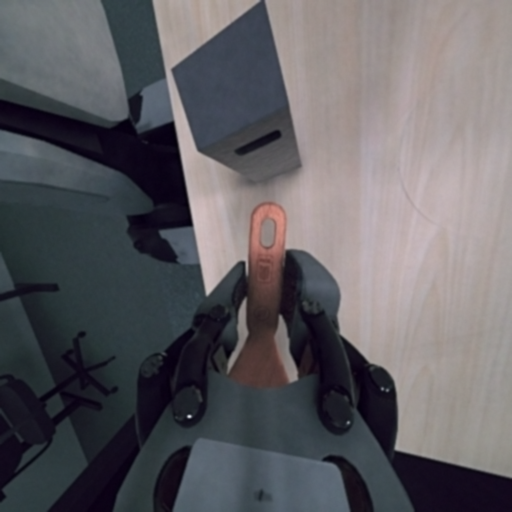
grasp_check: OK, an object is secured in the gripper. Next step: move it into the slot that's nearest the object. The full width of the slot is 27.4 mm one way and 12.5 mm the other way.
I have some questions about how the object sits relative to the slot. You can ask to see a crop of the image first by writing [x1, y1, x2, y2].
[150, 90, 380, 320]
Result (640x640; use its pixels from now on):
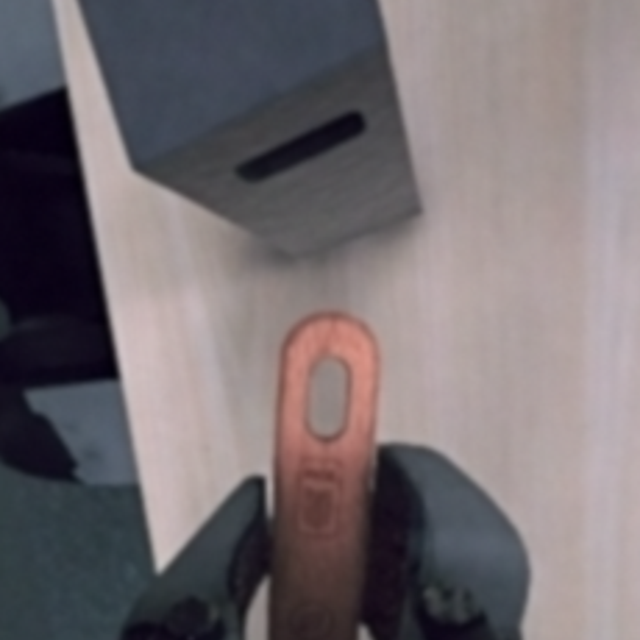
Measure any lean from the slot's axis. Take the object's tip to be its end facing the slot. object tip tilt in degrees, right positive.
20
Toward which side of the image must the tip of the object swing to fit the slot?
Left
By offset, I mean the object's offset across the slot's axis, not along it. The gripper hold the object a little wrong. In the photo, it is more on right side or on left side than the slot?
Left side
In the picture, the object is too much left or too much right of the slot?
Too much left
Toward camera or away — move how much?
15 mm toward the camera.
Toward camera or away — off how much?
15 mm away from the camera.
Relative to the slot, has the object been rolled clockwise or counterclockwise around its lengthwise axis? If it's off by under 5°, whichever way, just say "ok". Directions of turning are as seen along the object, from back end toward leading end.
clockwise
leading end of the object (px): [333, 313]
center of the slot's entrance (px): [299, 150]
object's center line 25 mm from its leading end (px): [326, 415]
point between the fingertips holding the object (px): [319, 484]
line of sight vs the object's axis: 83°
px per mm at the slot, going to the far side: 2.1
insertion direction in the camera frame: [-0.28, -0.95, -0.15]
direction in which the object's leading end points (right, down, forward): [0.06, -0.98, -0.17]
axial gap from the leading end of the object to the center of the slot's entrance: 31 mm
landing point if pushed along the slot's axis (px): [296, 181]
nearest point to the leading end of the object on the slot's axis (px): [341, 302]
